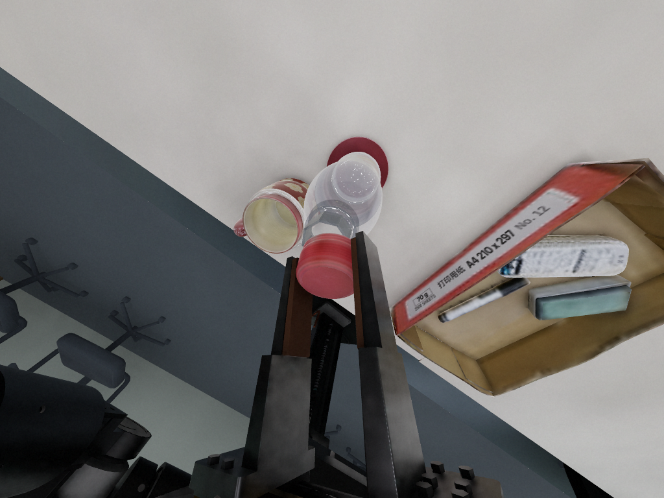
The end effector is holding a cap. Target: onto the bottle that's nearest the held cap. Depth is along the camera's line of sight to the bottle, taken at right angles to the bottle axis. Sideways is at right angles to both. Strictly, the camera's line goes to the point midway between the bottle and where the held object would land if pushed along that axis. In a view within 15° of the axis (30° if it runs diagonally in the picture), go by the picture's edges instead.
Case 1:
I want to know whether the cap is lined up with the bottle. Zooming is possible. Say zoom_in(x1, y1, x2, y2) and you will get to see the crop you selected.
zoom_in(270, 190, 390, 310)
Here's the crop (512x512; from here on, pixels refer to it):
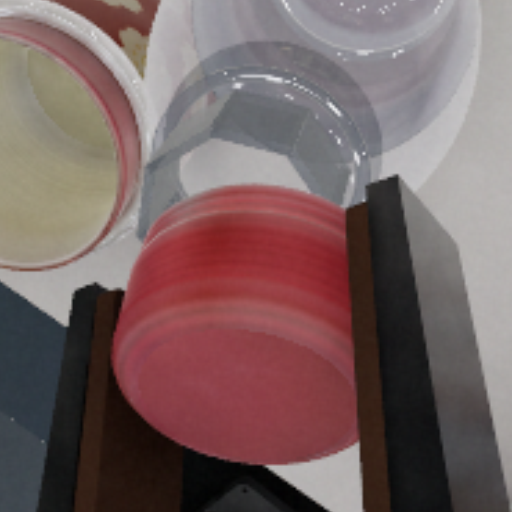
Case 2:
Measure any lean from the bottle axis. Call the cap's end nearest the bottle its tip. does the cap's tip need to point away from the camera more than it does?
yes
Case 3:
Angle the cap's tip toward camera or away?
away
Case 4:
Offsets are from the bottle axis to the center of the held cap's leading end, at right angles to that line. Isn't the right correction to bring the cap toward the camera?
Yes
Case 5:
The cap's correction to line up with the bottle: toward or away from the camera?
Toward
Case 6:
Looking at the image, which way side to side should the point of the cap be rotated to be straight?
Right
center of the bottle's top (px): [234, 226]
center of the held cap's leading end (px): [267, 278]
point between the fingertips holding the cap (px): [257, 275]
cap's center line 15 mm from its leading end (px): [250, 376]
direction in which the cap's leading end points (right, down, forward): [0.13, -0.71, 0.70]
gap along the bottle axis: 5.6 mm
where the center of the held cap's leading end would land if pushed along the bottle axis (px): [275, 257]
